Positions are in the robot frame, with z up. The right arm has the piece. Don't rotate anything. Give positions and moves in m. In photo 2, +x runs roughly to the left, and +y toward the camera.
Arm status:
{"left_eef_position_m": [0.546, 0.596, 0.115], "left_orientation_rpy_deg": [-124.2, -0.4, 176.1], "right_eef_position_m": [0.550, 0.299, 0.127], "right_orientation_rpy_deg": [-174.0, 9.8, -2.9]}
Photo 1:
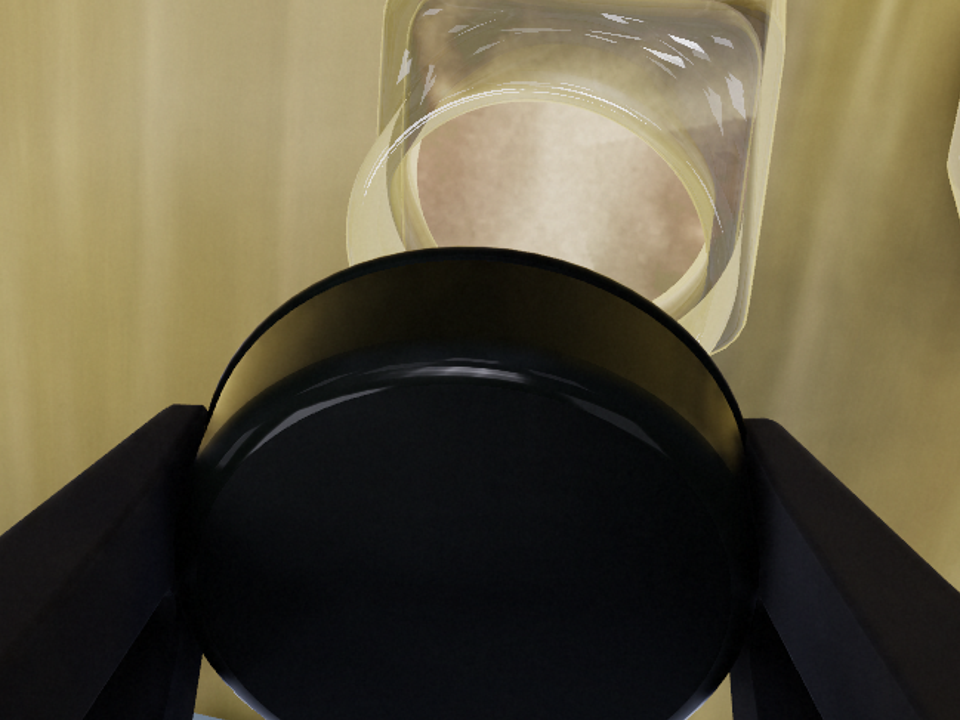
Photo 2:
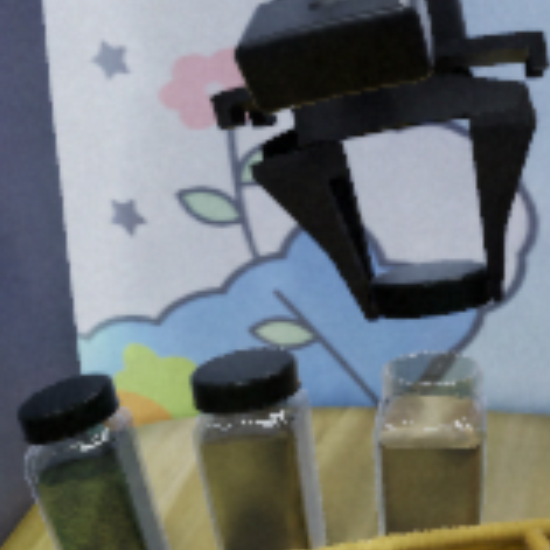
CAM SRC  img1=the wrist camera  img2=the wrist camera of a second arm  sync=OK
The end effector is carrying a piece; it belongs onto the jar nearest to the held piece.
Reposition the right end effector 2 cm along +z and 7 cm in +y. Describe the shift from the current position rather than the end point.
[0.000, 0.070, 0.020]

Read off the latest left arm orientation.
[-124.2, -0.4, 176.1]
